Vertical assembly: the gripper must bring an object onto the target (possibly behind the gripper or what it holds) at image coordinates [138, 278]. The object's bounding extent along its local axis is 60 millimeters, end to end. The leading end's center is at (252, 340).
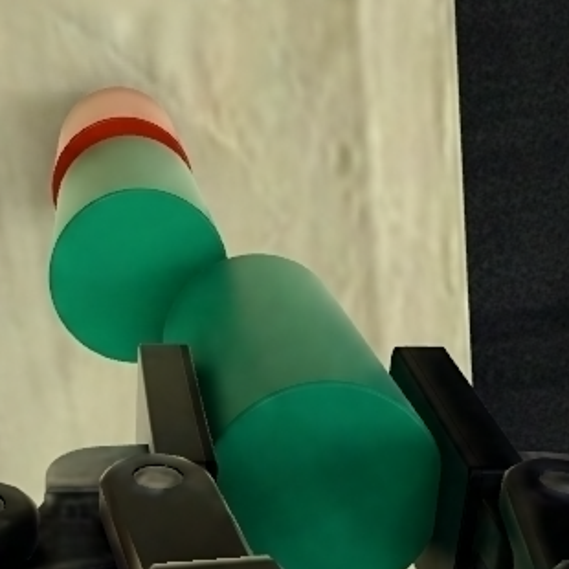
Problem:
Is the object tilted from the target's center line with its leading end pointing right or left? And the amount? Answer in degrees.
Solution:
1 deg left
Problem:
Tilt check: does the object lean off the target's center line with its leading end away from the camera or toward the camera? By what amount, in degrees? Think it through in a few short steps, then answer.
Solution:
If it were straight, the object would be seen about 19° from end-on
It's seen about 20° from end-on
Its rear end leans 20 - 19 = 1° away from the camera, so its leading end points toward the camera
Answer: 1 deg toward
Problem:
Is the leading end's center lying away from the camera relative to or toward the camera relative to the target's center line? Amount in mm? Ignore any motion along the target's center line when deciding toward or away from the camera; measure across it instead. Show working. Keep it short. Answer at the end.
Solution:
Leading end at (252, 340), target at (138, 278)
Gap along the axis ≈ 1.9 mm
Pushed straight on, it lands at (250, 336)
Its miss has a component of 87.2 px away from the camera
Scale that way ≈ 5.86 px/mm
Offset = 87.2 / 5.86 = 14.9 mm
Answer: 14.9 mm away
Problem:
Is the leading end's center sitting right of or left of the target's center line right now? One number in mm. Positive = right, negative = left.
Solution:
14.9
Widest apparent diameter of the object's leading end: 182 px
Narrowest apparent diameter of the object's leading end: 168 px
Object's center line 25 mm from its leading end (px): (276, 394)
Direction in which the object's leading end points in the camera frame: [0.01, -0.34, 0.94]
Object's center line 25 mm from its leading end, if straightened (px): (273, 391)
